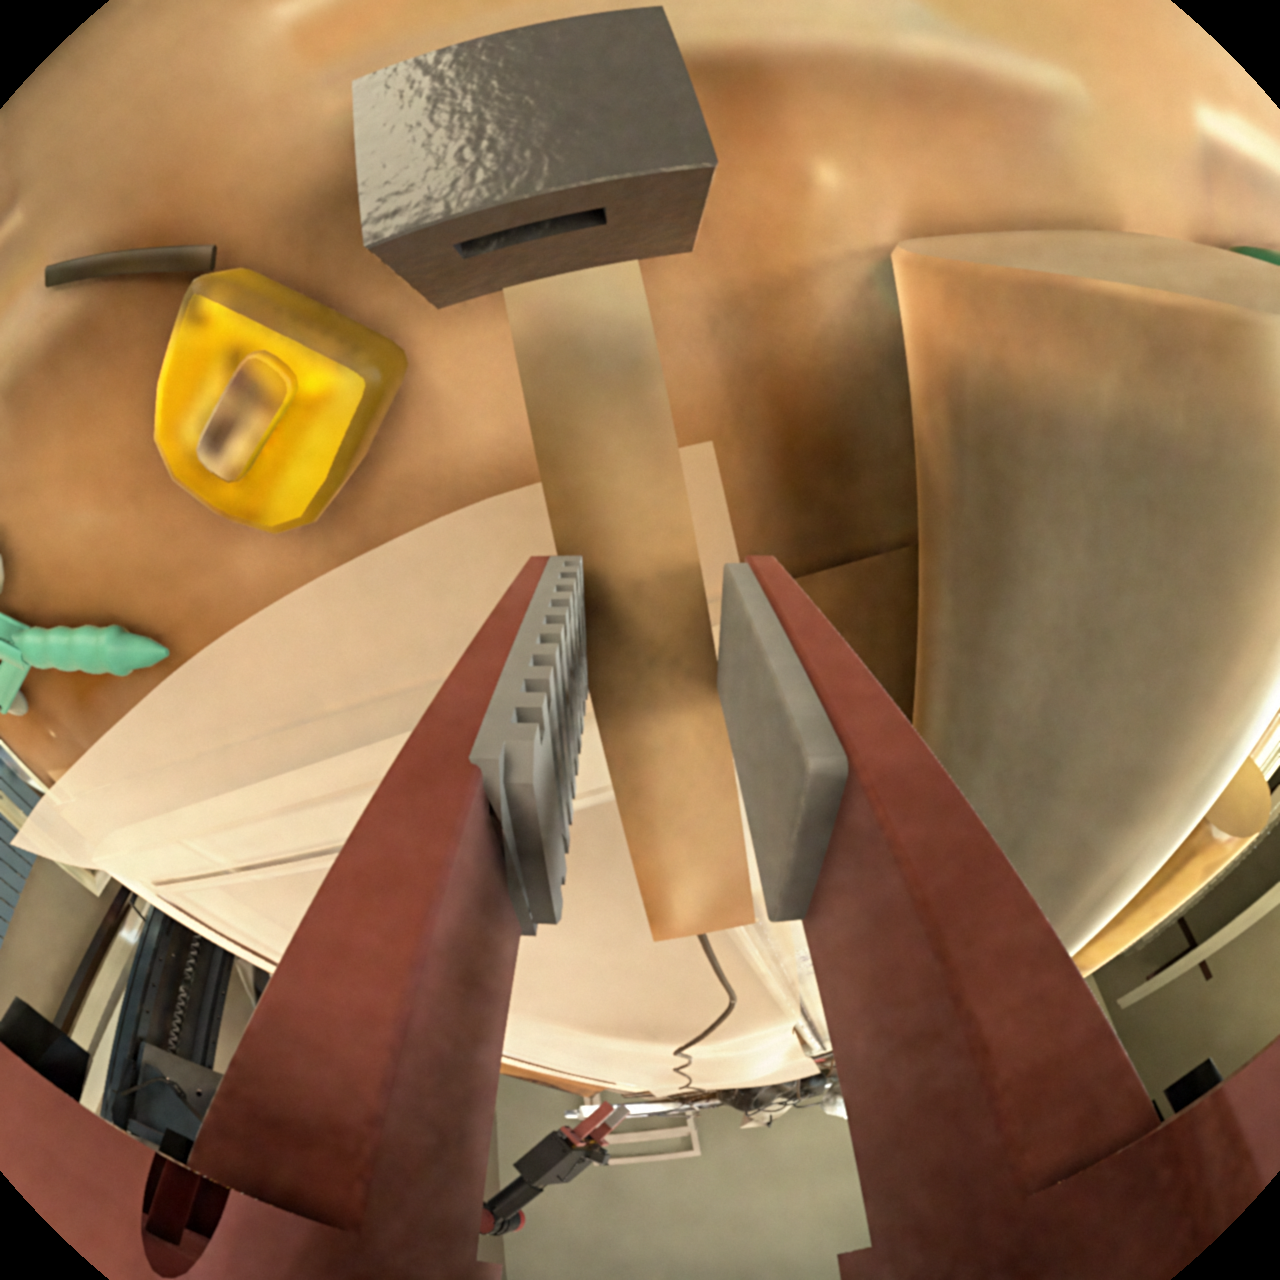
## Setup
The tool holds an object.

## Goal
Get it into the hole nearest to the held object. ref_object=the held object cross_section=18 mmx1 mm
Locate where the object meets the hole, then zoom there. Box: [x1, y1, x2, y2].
[220, 40, 960, 780]
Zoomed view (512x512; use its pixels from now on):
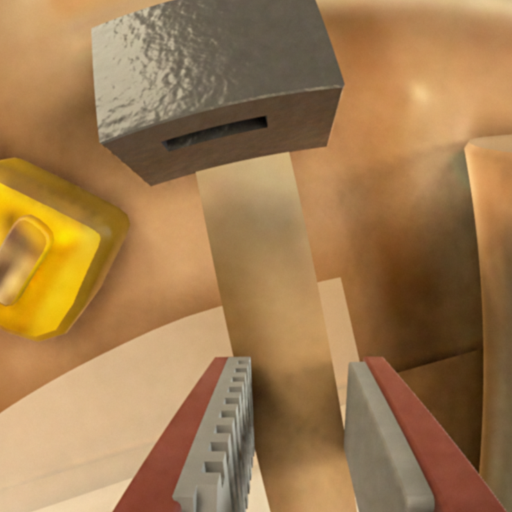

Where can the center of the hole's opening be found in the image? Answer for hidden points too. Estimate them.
x=215, y=132

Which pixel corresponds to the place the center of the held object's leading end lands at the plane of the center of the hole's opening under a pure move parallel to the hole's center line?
x=230, y=108

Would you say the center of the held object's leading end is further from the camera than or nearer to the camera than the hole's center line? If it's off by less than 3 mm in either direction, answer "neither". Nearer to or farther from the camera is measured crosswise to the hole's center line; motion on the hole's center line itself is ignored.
nearer

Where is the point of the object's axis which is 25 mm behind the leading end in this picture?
x=267, y=283

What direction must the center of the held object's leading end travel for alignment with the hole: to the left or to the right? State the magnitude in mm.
4 mm left

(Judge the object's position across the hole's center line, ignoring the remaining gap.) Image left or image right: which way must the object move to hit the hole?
Image left

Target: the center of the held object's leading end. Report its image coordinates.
x=242, y=161

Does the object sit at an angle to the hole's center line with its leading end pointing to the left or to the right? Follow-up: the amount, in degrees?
0.3 degrees right

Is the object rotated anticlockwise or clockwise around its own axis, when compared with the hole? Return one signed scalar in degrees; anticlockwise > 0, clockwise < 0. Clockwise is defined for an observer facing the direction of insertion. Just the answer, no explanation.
-0.2

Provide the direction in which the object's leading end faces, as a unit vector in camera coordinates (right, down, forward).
[-0.20, -0.95, -0.25]
